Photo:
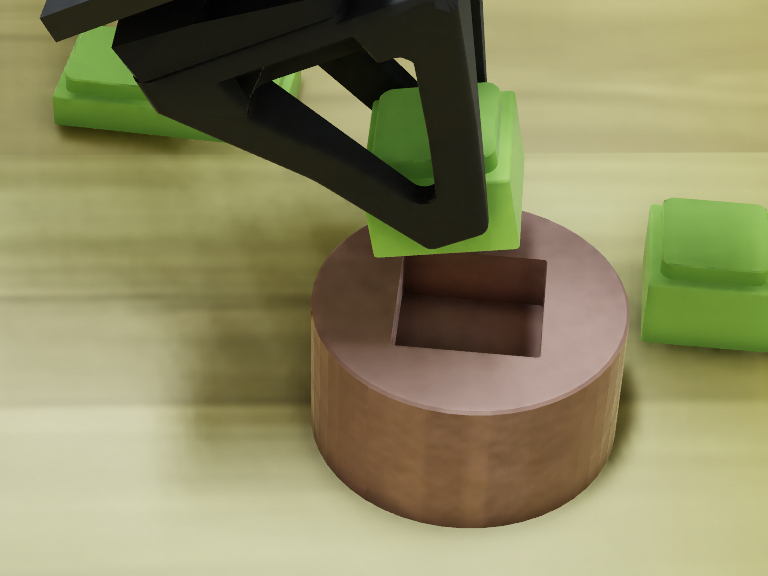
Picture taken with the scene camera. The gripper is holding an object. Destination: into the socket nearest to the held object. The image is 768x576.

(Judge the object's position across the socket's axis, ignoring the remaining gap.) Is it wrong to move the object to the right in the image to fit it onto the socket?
No
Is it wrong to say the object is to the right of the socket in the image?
Yes
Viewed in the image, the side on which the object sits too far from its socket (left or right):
Left
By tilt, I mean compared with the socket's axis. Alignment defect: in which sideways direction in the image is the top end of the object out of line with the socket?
Left
